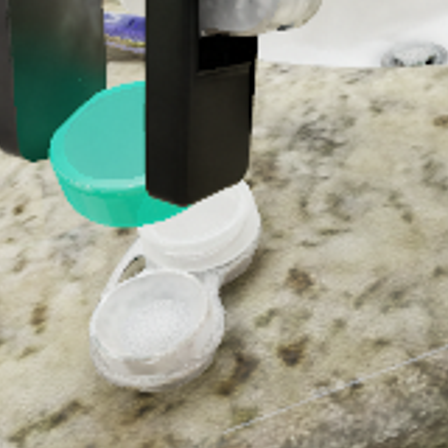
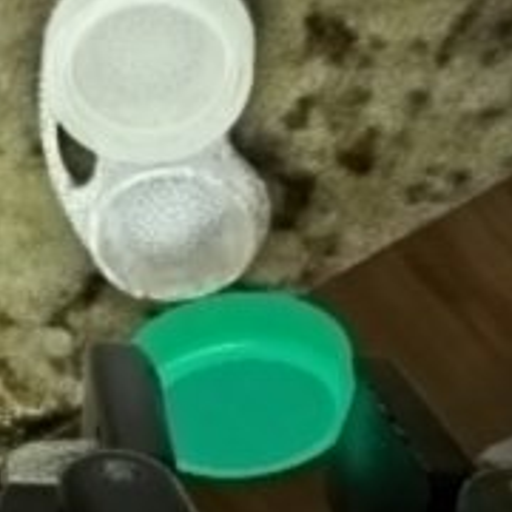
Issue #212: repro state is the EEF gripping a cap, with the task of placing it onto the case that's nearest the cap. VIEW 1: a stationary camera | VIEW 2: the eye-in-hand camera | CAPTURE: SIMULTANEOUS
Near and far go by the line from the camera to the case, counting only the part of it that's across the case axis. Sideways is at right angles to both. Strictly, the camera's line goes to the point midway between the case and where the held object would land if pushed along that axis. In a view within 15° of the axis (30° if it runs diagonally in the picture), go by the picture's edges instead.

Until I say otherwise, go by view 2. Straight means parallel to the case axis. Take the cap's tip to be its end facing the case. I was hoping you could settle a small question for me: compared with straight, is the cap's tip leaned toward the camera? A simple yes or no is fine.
Yes

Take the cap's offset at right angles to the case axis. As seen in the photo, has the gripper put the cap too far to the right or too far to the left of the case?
It has put it too far to the right.

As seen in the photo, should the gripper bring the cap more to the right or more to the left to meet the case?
It should bring it more to the left.

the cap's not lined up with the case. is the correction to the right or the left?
to the left

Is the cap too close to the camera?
Yes.

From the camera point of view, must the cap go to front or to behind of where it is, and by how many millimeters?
To behind, 6.1 mm

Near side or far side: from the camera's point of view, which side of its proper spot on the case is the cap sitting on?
Near side

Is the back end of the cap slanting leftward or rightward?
It slants rightward.

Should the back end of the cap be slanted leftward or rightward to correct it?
It should be slanted leftward.
